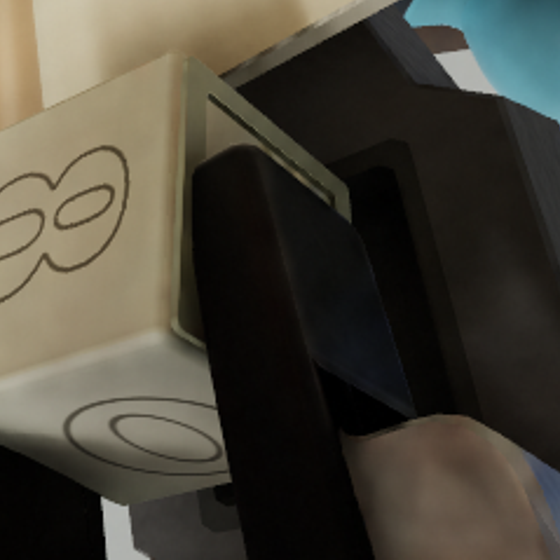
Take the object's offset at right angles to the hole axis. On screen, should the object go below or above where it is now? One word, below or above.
above
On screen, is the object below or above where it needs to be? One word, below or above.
below
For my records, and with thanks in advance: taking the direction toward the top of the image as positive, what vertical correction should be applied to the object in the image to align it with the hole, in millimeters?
+1.1 mm
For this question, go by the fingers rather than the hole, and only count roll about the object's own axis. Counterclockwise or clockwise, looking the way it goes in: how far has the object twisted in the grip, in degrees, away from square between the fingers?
clockwise, 10 degrees
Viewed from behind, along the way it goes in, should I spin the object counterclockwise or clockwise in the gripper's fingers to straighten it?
counterclockwise
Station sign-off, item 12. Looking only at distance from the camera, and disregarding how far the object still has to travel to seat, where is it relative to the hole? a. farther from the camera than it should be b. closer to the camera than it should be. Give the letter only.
b
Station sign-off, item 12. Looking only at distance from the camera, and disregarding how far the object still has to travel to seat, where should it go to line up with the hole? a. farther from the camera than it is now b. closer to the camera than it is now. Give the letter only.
a
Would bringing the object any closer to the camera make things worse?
Yes
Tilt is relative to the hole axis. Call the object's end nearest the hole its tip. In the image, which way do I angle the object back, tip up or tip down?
Tip up
